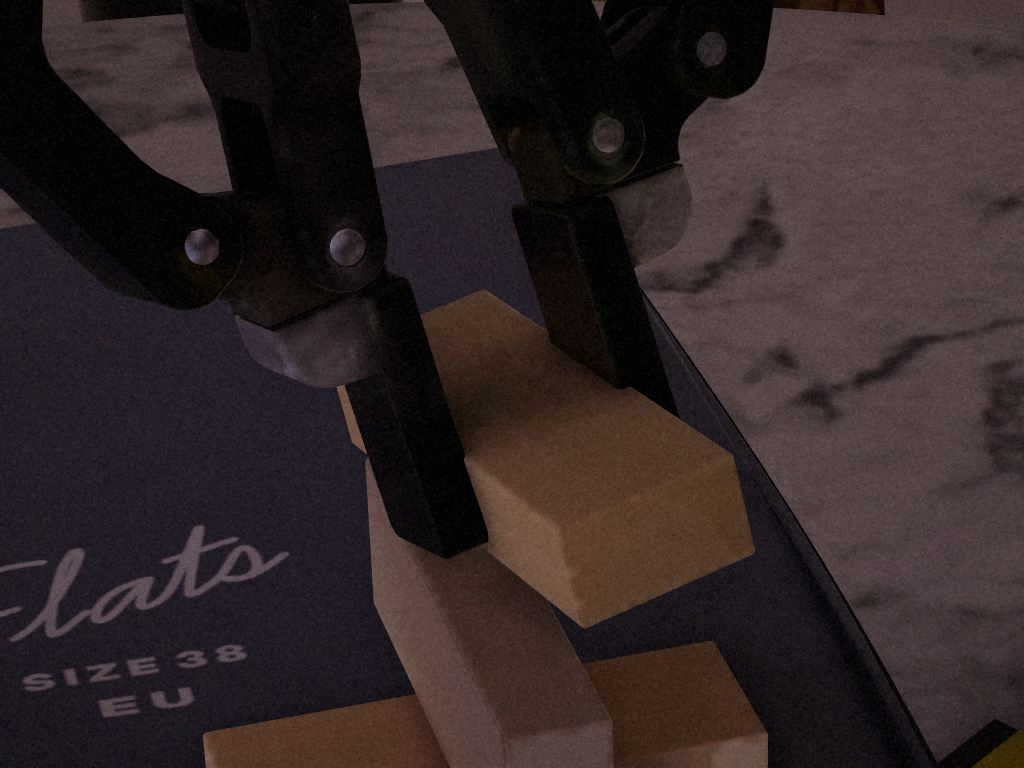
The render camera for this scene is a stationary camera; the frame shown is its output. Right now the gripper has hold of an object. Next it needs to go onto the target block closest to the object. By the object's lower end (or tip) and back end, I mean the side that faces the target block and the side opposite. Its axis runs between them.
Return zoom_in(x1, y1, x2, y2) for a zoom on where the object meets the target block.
zoom_in(260, 138, 890, 768)
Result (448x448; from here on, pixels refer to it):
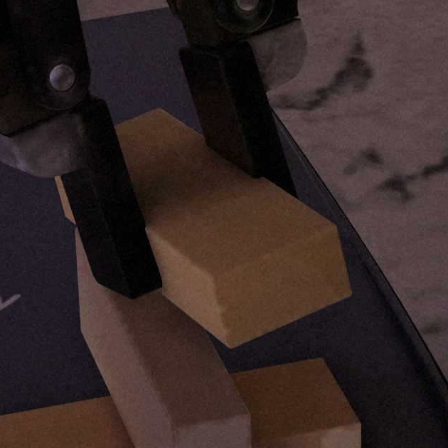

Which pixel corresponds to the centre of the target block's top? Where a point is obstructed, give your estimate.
(157, 314)

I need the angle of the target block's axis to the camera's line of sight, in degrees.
57°

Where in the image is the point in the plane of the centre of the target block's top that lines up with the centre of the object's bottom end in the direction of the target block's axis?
(203, 319)

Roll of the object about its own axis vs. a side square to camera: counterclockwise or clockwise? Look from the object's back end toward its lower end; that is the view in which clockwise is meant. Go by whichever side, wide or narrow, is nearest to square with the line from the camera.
counterclockwise

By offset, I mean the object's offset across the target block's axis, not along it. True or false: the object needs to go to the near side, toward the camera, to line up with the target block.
False

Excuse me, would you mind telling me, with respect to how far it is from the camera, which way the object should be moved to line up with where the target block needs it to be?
Farther from the camera

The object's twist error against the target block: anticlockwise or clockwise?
The twist error is anticlockwise.

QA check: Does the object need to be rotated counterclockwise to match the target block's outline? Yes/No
No

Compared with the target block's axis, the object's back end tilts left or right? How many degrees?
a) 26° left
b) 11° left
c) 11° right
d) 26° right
b

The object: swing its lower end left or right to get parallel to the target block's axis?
left

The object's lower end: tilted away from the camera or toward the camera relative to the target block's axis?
toward

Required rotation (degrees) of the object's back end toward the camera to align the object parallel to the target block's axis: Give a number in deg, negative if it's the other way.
5
